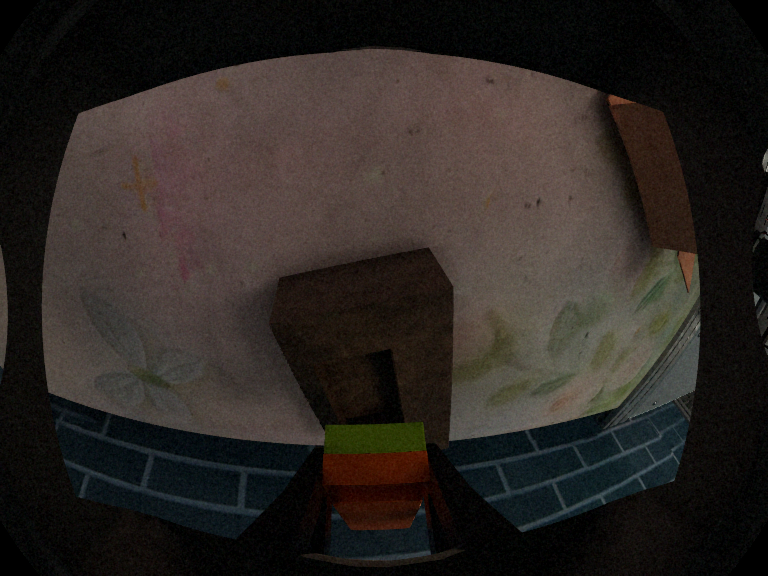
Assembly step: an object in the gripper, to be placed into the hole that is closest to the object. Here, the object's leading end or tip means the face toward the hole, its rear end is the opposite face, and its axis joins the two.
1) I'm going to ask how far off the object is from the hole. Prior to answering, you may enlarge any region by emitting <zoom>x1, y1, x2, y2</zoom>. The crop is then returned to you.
<zoom>200, 266, 510, 576</zoom>
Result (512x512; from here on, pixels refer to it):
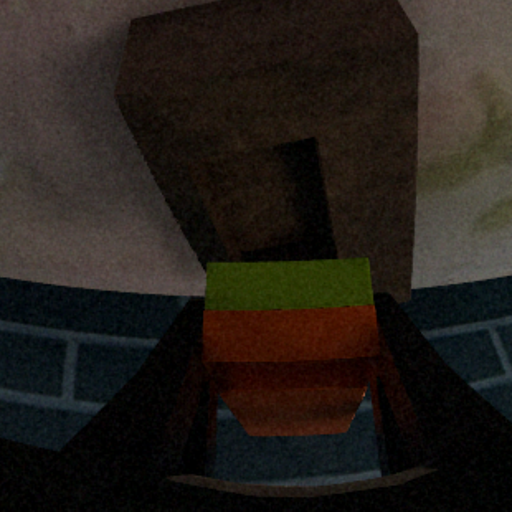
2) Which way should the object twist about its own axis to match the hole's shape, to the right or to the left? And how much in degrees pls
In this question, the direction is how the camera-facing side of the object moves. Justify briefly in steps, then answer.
Across its leading end, its midline runs from [227, 320] to [356, 316]
Matched to the hole, that would run from [229, 323] to [356, 313]
So it's rolled about 7° to the right
Final answer: 7° left
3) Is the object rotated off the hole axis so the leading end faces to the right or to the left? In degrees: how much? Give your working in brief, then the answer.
Leading end at [291, 319]
20 mm back along its center line: [294, 398]
If it were straight, that would be at [305, 396]
The difference has a component of 10.5 px to the left
At about 4.6 px/mm, that's 10.5 / 4.6 = 2.3 mm
Its rear end leans asin(2.3 / 20) = 7° that way, so its leading end points to the right
Final answer: 7° right
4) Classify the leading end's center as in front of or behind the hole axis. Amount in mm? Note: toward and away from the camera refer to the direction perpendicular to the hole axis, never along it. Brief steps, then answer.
Leading end at [291, 319], hole at [274, 226]
Gap along the axis ≈ 29.7 mm
Pushed straight in, it lands at [276, 222]
Its miss has a component of 3.2 px toward the viewer
Scale that way ≈ 2.08 px/mm
Offset = 3.2 / 2.08 = 1.5 mm
Final answer: 1.5 mm in front
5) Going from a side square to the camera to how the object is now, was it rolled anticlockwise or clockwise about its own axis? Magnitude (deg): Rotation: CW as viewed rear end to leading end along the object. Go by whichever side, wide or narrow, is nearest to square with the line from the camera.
1° anticlockwise
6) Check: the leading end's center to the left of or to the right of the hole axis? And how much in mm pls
0.6 mm right
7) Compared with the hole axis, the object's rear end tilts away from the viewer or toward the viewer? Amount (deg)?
4° away
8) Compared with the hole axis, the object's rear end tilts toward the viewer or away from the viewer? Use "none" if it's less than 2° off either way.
Away
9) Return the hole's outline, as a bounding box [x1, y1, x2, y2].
[185, 136, 340, 288]
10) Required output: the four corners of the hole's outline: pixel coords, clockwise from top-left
[185, 161], [317, 136], [340, 269], [244, 288]
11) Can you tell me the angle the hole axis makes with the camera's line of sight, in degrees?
55
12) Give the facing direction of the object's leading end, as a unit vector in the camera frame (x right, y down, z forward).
[-0.04, -0.60, 0.80]
